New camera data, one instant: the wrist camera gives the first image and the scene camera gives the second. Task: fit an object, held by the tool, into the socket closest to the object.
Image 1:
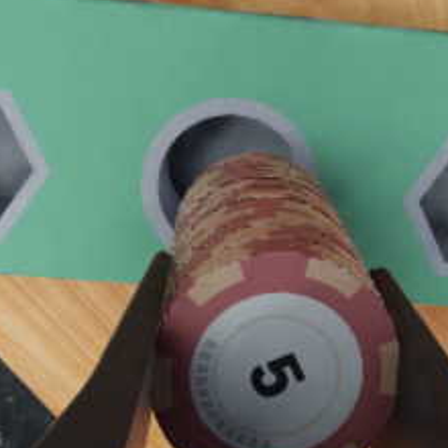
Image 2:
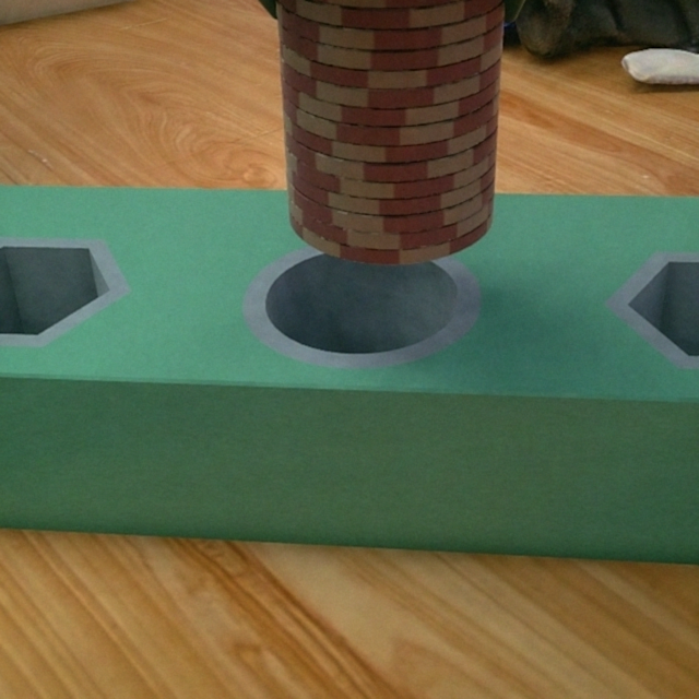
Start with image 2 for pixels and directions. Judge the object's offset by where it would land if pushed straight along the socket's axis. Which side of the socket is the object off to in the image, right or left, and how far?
Right, 6.4 mm
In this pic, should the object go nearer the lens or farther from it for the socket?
Farther
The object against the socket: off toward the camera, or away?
toward the camera
